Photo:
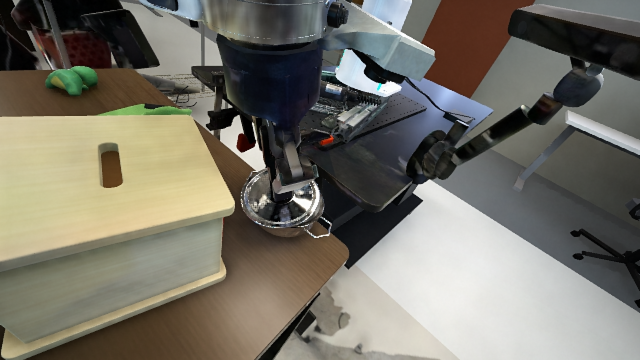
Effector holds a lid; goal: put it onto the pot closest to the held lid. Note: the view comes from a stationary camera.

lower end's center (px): (281, 194)
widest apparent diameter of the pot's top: 76 px
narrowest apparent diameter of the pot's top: 52 px
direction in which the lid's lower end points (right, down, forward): [-0.08, 0.66, 0.75]
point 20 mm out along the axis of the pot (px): (291, 186)
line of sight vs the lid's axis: 38°
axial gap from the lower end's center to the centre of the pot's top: 14.8 mm
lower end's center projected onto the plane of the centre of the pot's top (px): (279, 203)

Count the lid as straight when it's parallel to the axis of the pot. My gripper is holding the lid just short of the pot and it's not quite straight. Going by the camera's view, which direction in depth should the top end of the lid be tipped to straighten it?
Away from the camera

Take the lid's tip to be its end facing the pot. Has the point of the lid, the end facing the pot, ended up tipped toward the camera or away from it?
Away from it

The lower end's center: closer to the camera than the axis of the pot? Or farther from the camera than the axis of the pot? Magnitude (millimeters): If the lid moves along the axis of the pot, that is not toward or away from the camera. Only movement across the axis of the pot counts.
closer, 14.3 mm

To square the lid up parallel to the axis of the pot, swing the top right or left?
right
